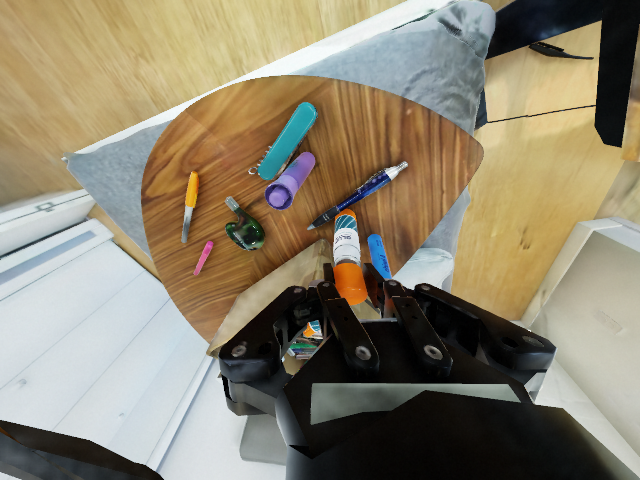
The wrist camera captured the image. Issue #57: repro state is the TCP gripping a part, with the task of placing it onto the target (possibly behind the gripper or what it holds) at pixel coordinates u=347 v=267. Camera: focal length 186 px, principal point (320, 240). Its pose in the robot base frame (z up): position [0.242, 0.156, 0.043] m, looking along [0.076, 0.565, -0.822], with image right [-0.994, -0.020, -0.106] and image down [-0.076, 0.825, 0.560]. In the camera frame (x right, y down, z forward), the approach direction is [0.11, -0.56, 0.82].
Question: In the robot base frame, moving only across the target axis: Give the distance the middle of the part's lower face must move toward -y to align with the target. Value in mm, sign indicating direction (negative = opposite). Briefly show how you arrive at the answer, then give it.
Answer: Move to the right ≈ 1.3 mm, along [-0.99, -0.11, 0.00]
Move further from the camera ≈ -2.0 mm, along [-0.11, 0.99, 0.00]
y: 1.3 × -0.11 + -2.0 × 0.99 = -2.1 mm
Final answer: 2.1

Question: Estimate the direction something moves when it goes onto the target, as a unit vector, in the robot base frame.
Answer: [0.00, 0.00, -1.00]

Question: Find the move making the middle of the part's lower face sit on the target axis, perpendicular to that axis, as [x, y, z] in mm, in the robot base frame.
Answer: [-1.1, -2.2, 0.0]

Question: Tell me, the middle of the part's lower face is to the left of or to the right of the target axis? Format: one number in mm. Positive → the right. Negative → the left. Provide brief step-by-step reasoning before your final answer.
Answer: Leading end at (346, 272), target at (347, 267)
Gap along the axis ≈ 4.3 mm
Pushed straight on, it lands at (346, 269)
Its miss has a component of 1.5 px to the left
Scale that way ≈ 1.1 px/mm
Offset = 1.5 / 1.1 = 1.4 mm
Final answer: -1.4

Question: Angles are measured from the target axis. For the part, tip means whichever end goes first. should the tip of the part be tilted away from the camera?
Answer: yes

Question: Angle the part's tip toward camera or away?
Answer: away

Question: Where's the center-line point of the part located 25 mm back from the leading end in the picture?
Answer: (350, 297)

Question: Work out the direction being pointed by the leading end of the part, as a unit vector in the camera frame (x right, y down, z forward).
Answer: [-0.03, -0.68, 0.73]

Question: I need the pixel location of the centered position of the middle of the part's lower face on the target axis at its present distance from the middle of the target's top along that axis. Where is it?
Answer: (347, 270)
